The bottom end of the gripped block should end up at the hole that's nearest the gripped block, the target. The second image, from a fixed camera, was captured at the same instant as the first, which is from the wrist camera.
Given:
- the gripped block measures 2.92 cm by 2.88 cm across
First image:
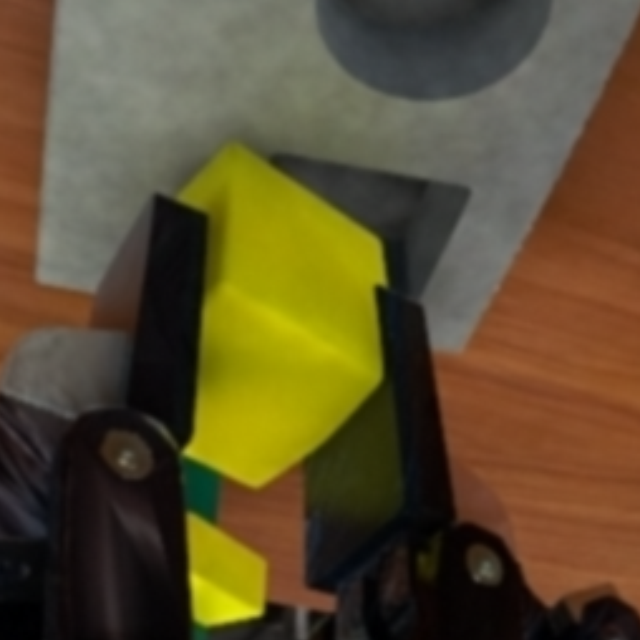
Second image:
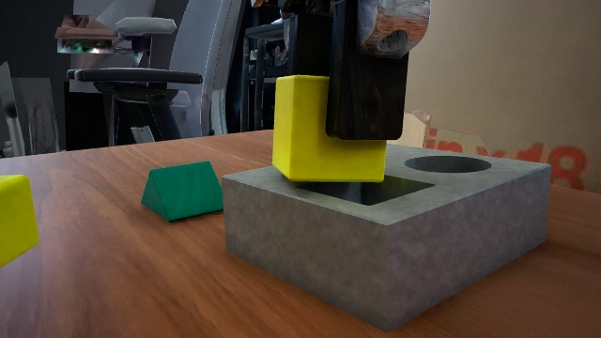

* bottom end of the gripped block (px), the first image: [246, 249]
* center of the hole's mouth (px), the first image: [346, 243]
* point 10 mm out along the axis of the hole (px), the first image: [348, 293]
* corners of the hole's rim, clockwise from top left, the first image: [271, 150], [474, 187], [409, 320], [230, 291]
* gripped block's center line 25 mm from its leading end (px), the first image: [241, 373]
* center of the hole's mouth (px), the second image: [364, 185]
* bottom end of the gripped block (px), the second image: [324, 174]
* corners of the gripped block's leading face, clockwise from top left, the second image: [271, 166], [352, 167], [384, 183], [288, 182]
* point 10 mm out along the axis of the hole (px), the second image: [364, 153]
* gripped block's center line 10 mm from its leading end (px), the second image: [326, 142]
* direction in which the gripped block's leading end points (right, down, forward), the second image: [-0.05, 0.99, 0.15]
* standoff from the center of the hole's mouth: 1.9 mm
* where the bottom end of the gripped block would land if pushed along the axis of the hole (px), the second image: [324, 179]
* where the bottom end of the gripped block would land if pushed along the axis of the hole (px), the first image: [247, 240]

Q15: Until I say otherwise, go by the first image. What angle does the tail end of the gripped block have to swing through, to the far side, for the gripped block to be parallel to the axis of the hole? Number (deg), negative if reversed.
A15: 6

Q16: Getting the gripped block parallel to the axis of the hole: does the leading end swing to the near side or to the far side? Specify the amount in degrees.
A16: near side, 6°

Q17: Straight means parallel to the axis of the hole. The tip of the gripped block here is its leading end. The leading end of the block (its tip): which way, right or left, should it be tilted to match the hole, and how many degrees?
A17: Right, 2°

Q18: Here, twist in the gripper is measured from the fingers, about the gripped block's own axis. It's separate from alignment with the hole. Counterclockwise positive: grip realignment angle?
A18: +10°

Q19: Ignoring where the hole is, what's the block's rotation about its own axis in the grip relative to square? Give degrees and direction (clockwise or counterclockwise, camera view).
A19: 10° clockwise

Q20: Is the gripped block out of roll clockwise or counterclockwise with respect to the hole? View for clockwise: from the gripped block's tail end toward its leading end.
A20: clockwise

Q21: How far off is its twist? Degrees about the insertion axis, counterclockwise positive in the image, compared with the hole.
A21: -27

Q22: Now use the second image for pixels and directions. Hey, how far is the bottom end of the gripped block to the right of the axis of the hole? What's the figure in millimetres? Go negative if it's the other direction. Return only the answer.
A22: -12.4
